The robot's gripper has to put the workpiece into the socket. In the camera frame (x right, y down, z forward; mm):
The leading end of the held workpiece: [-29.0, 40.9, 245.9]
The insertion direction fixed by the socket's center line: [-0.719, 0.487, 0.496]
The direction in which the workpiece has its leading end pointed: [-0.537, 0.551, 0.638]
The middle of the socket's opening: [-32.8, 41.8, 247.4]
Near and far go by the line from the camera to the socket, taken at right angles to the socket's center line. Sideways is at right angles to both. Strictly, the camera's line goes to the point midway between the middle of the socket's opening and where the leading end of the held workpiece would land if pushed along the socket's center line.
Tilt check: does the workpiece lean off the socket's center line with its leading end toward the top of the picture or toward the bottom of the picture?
down
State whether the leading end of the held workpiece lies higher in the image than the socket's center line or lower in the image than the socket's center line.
lower
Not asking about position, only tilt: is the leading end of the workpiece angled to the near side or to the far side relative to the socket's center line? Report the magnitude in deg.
11° to the far side
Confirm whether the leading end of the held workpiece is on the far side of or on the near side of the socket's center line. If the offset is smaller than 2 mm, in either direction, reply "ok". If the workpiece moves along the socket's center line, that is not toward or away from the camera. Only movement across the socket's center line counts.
ok
